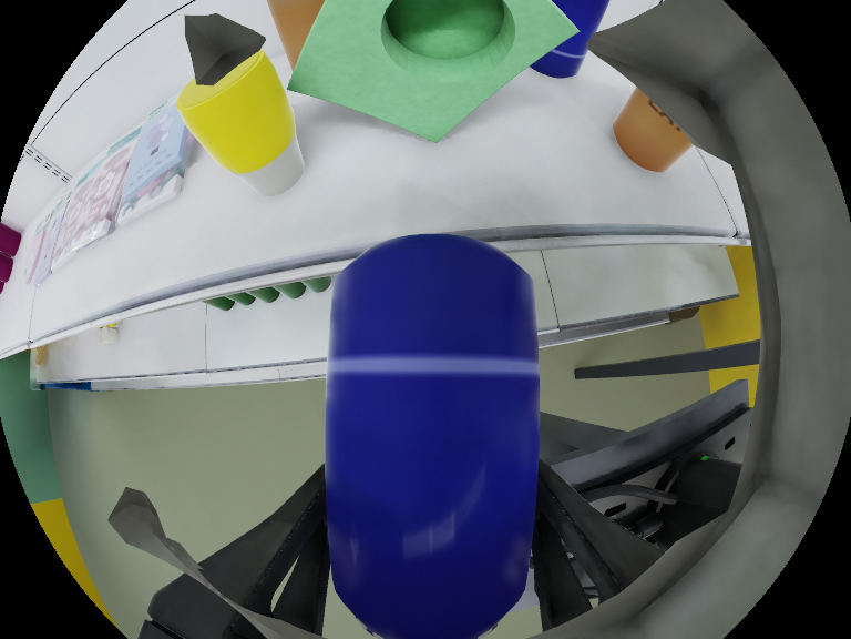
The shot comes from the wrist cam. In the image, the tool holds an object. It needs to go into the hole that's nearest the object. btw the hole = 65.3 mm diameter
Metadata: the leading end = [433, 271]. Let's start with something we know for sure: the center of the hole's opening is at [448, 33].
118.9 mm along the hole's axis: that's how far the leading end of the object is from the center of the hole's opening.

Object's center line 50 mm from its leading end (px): [432, 425]
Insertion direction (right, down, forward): [-0.01, -0.98, 0.20]
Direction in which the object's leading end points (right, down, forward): [0.01, -0.97, 0.23]
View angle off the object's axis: 68°
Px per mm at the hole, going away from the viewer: 1.6
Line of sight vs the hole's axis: 25°
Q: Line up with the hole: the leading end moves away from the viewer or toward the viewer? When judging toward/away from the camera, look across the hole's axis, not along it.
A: Toward
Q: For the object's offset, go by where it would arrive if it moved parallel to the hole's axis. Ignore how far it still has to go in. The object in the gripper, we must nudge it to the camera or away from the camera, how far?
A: To the camera, 24.7 mm.
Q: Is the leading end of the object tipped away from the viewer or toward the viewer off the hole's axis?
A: Away
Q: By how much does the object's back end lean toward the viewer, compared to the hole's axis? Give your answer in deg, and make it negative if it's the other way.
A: 2
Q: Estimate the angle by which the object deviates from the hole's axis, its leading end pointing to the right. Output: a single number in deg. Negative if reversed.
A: 1
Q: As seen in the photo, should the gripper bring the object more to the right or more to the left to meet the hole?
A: It should bring it more to the right.
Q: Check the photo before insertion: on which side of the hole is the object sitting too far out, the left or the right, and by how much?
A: The left, 12.0 mm
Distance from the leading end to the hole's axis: 27.4 mm
